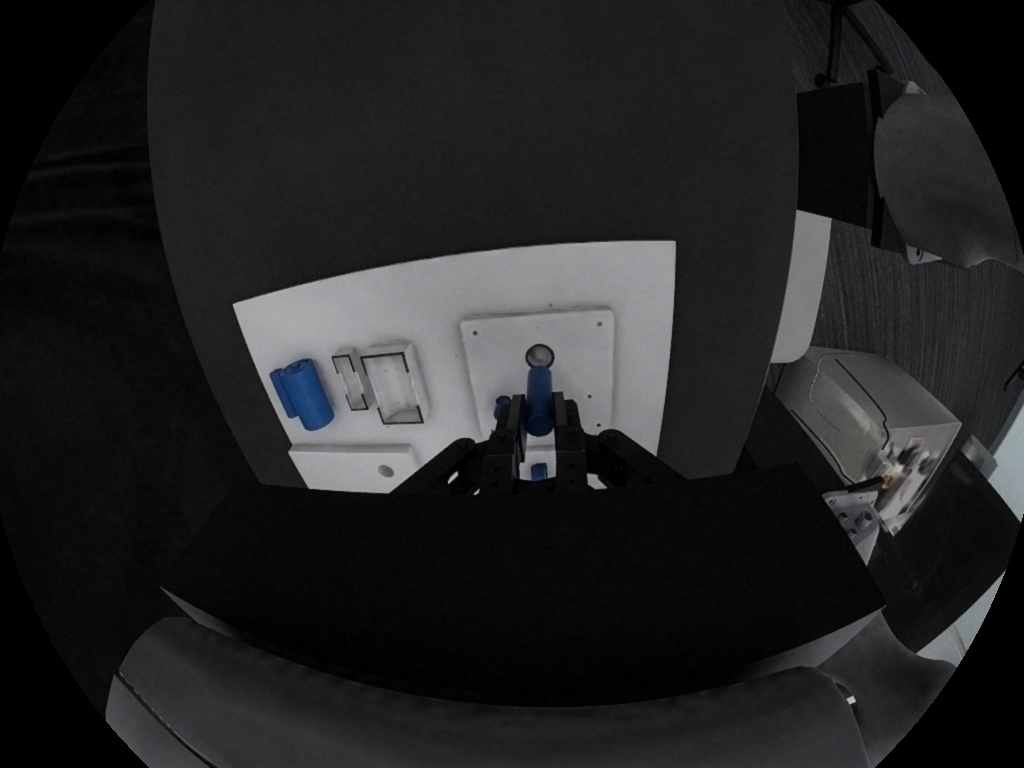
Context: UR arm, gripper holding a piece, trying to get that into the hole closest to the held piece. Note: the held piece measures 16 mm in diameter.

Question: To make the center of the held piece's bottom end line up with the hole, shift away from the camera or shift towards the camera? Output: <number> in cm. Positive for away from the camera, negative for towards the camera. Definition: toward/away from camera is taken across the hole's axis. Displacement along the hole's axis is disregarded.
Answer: 0.52
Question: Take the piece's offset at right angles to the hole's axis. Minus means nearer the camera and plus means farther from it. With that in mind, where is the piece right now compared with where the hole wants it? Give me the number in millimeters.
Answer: -5.2 mm
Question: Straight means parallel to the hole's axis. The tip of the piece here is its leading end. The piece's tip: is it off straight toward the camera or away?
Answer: Toward, by 4°.
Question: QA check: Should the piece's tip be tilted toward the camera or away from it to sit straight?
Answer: The tip should be tilted 4° away from the camera.
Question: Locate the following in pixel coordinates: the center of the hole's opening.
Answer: (539,357)
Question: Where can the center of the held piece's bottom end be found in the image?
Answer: (539,375)
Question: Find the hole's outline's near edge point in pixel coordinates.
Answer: (539,346)
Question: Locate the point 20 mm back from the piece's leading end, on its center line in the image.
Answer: (539,393)
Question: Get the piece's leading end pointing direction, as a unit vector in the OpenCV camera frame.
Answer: [0.07, -0.58, 0.81]
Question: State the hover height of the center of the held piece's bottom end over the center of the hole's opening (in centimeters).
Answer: 3.64
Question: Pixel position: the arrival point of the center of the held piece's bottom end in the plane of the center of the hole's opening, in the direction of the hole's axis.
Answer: (539,351)
